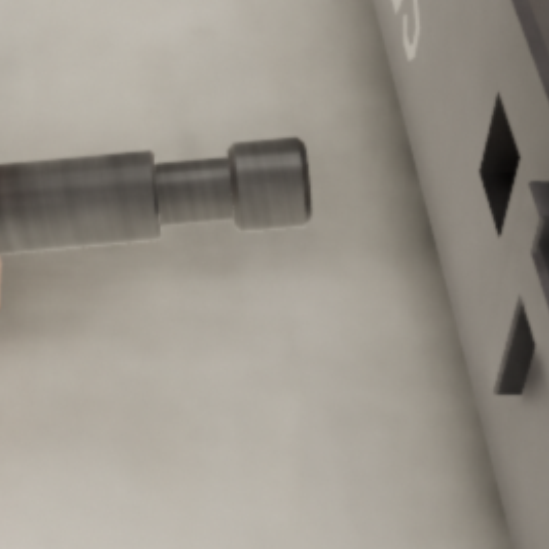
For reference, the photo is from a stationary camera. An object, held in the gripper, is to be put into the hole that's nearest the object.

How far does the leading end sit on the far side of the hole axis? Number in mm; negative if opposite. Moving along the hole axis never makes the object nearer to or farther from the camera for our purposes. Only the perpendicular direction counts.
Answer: 0.5

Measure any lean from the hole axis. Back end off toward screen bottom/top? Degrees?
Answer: Toward screen bottom, 6°

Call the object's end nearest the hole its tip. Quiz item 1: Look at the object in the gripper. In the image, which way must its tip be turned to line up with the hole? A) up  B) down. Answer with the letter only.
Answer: B

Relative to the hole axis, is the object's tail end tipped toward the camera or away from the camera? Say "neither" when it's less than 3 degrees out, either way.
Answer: away

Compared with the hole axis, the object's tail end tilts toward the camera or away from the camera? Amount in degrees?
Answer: away, 5 degrees

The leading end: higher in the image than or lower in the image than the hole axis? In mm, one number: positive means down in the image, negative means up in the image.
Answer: 1.6
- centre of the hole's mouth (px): (499, 164)
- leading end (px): (307, 181)
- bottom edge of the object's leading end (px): (311, 226)
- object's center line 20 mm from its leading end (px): (81, 202)
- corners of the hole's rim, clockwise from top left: (498, 90), (520, 156), (500, 239), (480, 172)
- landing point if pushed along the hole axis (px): (497, 182)
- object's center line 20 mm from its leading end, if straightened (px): (79, 180)
